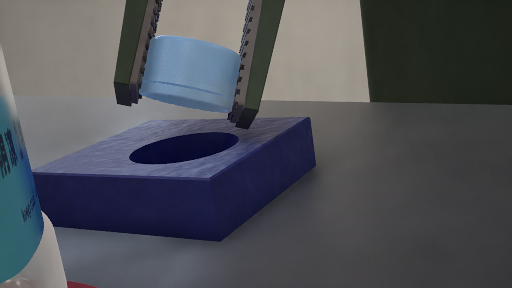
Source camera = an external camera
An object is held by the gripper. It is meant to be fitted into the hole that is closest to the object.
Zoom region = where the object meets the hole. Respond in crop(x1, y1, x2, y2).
crop(100, 0, 330, 230)
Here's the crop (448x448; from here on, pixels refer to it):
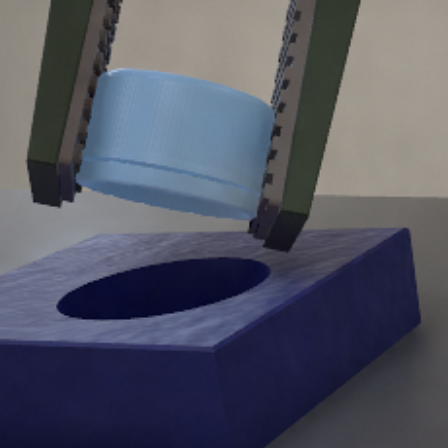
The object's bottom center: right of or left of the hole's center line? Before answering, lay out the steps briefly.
Bottom at (167, 200), hole at (164, 286)
Gap along the axis ≈ 14.6 mm
Pushed straight in, it lands at (181, 283)
Its miss has a component of 17.7 px right
Scale that way ≈ 5.83 px/mm
Offset = 17.7 / 5.83 = 3.0 mm
=> Right
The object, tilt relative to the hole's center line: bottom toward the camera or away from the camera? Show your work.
If it were straight, the object would be seen about 80° from end-on
It's seen about 96° from end-on
Its upper end leans 96 - 80 = 16° away from the camera, so its bottom points toward the camera
=> Toward
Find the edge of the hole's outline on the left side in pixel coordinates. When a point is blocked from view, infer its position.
(56, 305)
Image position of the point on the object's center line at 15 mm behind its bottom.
(184, 114)
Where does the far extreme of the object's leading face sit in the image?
(159, 207)
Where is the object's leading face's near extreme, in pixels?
(175, 192)
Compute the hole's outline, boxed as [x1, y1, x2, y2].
[57, 257, 270, 320]
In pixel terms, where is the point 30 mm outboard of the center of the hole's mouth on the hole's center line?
(133, 114)
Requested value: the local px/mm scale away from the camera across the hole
1.4
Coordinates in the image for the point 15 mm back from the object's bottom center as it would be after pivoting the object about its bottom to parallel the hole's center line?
(151, 113)
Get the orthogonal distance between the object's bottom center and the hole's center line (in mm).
3.0 mm
